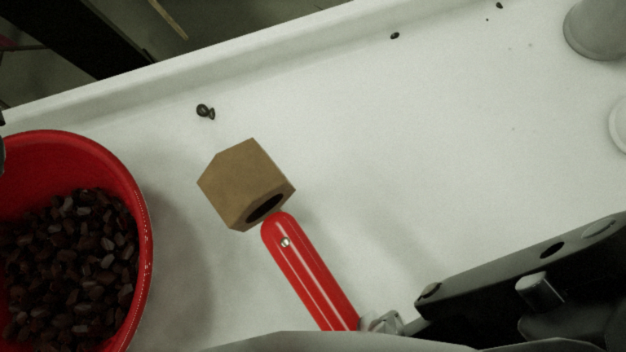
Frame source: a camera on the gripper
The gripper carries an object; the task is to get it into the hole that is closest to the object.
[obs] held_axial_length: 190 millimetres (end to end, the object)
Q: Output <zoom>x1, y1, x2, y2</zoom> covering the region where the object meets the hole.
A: <zoom>210, 160, 400, 350</zoom>
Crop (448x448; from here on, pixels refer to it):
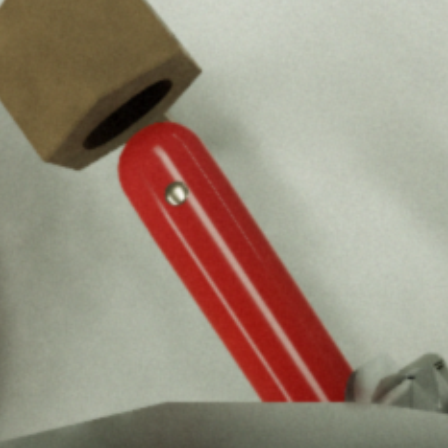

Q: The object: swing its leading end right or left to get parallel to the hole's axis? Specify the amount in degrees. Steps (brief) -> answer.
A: Leading end at (141, 132)
50 mm back along its center line: (287, 356)
If it were straight, that would be at (304, 347)
The difference has a component of 17.6 px left
At about 5.83 px/mm, that's 17.6 / 5.83 = 3.0 mm
Its tail end leans asin(3.0 / 50) = 3° that way, so its leading end points right
Final answer: Left, 3°

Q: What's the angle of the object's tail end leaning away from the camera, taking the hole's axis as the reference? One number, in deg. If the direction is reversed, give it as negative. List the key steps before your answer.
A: If it were straight, the object would be seen about 75° from end-on
It's seen about 65° from end-on
Its tail end leans 75 - 65 = 10° towards the camera, so its leading end points away from the camera
Final answer: -10
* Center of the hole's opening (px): (128, 114)
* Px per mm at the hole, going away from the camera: 1.5
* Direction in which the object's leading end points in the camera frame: [-0.55, -0.71, 0.44]
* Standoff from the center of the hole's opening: 4.0 mm
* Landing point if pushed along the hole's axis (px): (129, 117)
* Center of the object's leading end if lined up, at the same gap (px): (140, 130)
